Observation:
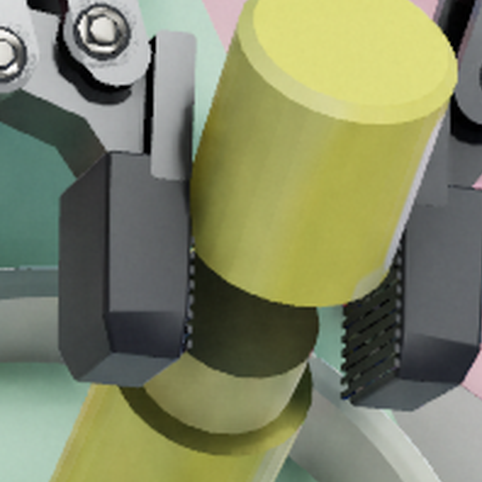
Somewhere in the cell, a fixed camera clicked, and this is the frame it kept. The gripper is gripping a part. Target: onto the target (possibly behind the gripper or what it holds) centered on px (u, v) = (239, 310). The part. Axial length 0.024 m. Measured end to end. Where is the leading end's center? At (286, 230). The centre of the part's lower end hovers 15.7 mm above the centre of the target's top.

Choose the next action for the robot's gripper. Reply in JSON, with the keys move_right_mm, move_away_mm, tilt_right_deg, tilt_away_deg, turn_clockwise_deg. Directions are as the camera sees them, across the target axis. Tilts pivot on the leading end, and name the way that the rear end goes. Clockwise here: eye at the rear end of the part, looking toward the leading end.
{"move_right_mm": -0.9, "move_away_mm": 2.0, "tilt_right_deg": 5, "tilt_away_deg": -8, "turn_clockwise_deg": 0}

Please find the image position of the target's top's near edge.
(212, 369)

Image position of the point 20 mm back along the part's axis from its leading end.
(340, 71)

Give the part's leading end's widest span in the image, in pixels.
219 px

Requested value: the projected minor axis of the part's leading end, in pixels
140 px

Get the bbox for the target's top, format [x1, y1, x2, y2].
[159, 243, 319, 378]

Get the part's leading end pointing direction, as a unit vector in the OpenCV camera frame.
[-0.25, 0.75, 0.62]

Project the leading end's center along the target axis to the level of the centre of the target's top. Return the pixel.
(241, 328)

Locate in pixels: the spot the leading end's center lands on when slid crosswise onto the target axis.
(285, 212)

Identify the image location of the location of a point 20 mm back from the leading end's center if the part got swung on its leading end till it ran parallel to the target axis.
(348, 97)
